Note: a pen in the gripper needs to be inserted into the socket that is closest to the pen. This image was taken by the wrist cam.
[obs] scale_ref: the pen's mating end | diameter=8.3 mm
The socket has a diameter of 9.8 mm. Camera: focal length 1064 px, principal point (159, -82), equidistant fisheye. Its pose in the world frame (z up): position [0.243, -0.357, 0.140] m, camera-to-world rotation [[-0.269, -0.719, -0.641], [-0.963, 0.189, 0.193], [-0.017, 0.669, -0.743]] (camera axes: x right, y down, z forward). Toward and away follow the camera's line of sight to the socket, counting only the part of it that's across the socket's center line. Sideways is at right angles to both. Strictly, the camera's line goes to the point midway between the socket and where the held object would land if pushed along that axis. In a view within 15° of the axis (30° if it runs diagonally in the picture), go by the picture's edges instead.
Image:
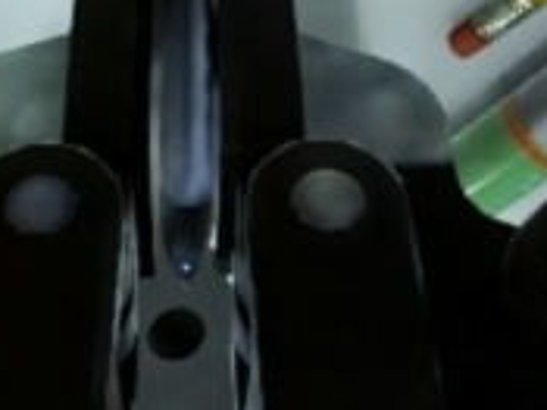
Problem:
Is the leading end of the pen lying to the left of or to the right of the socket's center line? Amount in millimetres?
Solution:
6 mm right
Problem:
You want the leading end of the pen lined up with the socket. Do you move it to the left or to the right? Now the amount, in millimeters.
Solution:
6 mm left
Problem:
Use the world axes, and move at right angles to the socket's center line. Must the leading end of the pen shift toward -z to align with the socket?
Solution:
no
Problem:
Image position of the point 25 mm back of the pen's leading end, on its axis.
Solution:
(186, 195)
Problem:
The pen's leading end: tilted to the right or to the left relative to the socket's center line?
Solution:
left
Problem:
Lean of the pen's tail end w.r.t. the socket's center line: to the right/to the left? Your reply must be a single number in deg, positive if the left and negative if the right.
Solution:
-13
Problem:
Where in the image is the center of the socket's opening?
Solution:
(176, 334)
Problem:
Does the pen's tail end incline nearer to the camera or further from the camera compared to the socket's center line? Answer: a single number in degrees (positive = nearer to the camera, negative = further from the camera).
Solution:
+6
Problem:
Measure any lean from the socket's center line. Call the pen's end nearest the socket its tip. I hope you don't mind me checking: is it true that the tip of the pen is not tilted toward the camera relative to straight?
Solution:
Yes
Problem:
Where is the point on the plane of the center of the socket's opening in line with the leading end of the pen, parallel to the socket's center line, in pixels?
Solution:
(202, 311)
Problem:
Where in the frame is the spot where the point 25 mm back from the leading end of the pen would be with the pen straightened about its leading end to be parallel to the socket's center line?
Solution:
(141, 199)
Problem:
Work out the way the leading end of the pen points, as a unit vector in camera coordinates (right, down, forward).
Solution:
[0.02, 0.75, 0.67]
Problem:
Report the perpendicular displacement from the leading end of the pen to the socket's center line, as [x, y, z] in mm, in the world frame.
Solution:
[0.0, 4.4, 3.6]
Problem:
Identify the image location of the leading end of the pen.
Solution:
(186, 282)
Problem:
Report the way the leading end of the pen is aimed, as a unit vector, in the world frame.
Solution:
[-0.97, 0.25, 0.00]
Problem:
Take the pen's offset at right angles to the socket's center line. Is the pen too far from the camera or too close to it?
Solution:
Too far from the camera, by 1 mm.
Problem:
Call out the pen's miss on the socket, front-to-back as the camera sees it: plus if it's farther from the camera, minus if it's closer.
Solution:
+1 mm
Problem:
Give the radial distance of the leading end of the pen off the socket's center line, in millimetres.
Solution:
6
